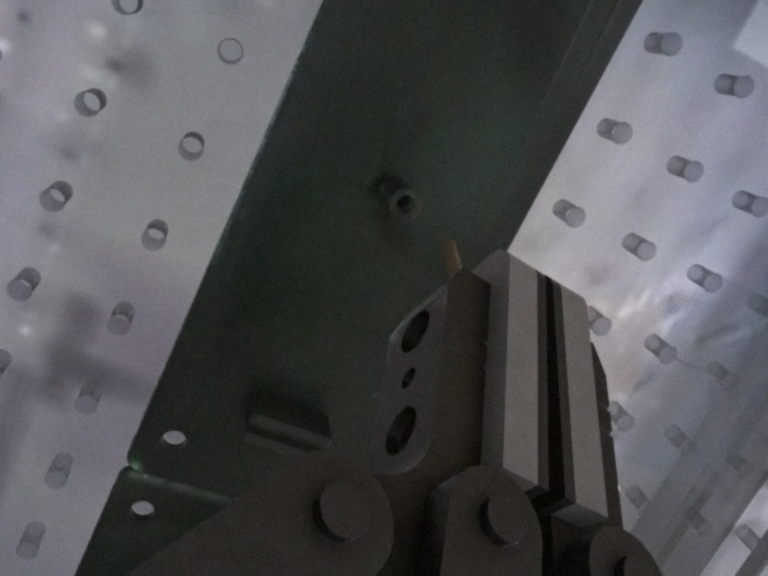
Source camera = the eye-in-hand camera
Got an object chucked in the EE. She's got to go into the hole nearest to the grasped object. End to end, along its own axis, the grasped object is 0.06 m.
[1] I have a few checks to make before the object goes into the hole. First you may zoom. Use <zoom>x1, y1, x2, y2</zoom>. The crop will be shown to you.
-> <zoom>360, 180, 510, 330</zoom>
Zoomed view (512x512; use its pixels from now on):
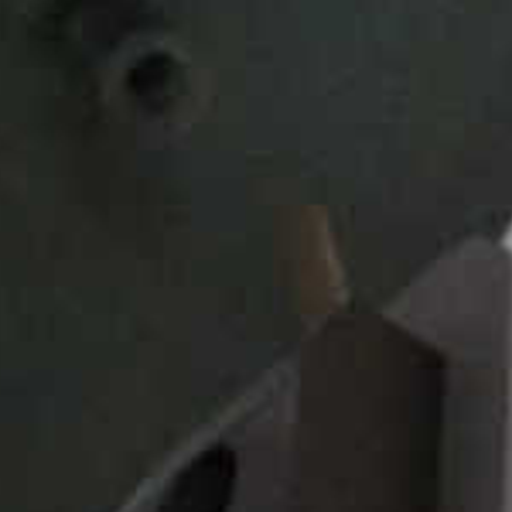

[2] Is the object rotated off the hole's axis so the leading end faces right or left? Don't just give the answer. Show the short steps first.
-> Leading end at (302, 219)
10 mm back along its center line: (326, 307)
If it were straight, that would be at (348, 274)
The difference has a component of 20.3 px left
At about 18.3 px/mm, that's 20.3 / 18.3 = 1.1 mm
Its rear end leans asin(1.1 / 10) = 6° that way, so its leading end points right
So: Right

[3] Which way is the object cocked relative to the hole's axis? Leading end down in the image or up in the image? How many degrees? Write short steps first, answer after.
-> Leading end at (302, 219)
10 mm back along its center line: (326, 307)
If it were straight, that would be at (348, 274)
The difference has a component of 34.2 px down in the image
At about 17.86 px/mm, that's 34.2 / 17.86 = 1.9 mm
Its rear end leans asin(1.9 / 10) = 11° that way, so its leading end points up in the image
So: 11 degrees up

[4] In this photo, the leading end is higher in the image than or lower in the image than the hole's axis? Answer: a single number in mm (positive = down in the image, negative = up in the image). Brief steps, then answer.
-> Leading end at (302, 219), hole at (157, 83)
Gap along the axis ≈ 34.4 mm
Pushed straight in, it lands at (179, 75)
Its miss has a component of 7.7 px up in the image
Scale that way ≈ 14.15 px/mm
Offset = 7.7 / 14.15 = 0.5 mm
So: -0.5
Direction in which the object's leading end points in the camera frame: [-0.05, -0.52, 0.85]
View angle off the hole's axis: 18 degrees
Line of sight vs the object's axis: 29 degrees
